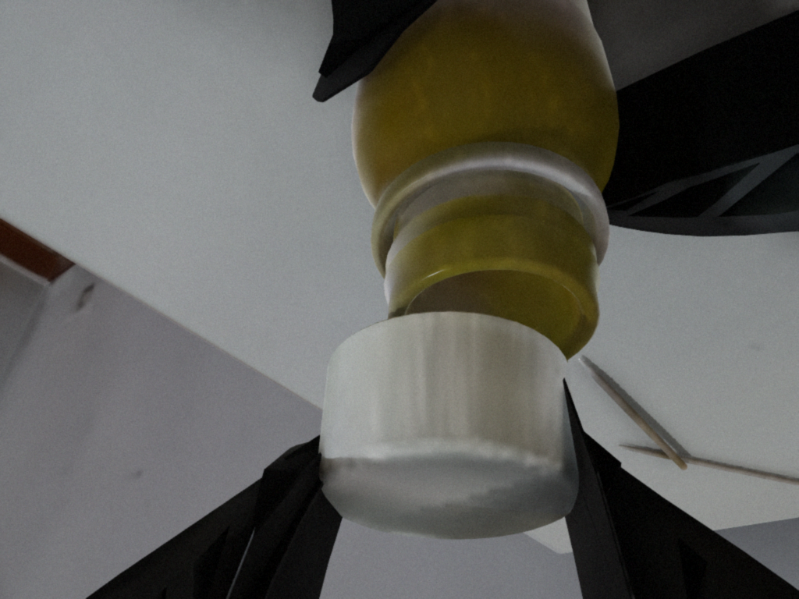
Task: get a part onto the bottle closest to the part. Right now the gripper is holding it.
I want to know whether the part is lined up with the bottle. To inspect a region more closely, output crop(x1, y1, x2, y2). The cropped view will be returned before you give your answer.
crop(220, 169, 650, 599)
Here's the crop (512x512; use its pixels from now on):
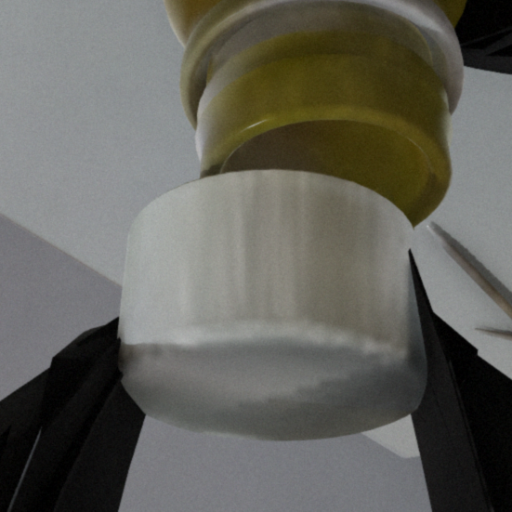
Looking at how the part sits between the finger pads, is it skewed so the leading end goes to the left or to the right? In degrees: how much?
0°
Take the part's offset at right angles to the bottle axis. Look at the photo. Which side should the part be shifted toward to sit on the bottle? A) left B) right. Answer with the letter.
B
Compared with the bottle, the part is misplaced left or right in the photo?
Left
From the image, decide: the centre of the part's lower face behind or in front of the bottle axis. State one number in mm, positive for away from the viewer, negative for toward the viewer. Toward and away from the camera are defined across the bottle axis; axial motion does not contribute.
7
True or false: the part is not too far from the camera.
False
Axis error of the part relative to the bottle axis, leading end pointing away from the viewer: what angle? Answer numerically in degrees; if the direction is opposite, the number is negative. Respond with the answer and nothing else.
-1
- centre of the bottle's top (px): (330, 197)
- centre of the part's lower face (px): (269, 249)
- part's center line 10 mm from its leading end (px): (270, 334)
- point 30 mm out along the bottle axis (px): (348, 507)
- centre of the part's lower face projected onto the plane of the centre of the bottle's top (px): (269, 234)
